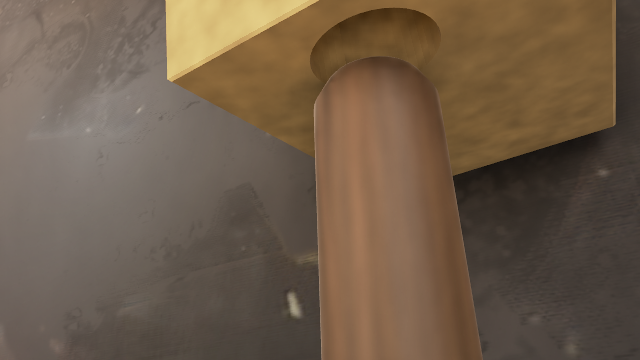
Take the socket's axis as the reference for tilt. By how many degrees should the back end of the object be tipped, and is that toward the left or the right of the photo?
5°, toward the right.

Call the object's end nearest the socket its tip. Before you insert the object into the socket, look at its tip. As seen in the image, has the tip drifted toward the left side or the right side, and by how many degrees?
The right side, 5 degrees

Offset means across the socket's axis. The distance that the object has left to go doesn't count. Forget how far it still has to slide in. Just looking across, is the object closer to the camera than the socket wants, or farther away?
farther away

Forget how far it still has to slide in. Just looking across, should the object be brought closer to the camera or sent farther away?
closer

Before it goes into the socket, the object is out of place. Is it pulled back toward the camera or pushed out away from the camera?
Pushed out

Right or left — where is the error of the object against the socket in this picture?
Left

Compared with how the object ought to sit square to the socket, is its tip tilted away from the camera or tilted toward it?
Away from the camera
